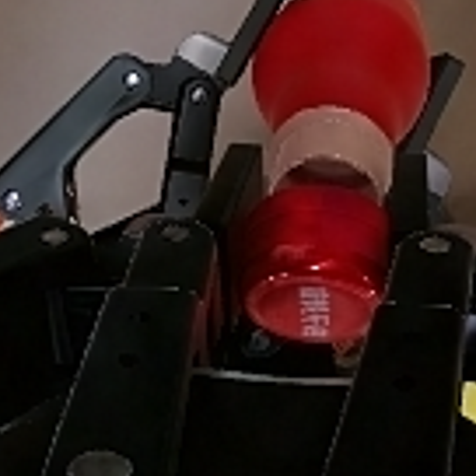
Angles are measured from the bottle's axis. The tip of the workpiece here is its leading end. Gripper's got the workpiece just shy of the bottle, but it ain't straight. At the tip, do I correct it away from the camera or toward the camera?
Away
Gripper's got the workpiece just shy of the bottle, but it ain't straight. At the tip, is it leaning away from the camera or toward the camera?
Toward
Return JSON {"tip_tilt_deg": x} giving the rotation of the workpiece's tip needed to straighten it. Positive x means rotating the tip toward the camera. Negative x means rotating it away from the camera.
{"tip_tilt_deg": -21}
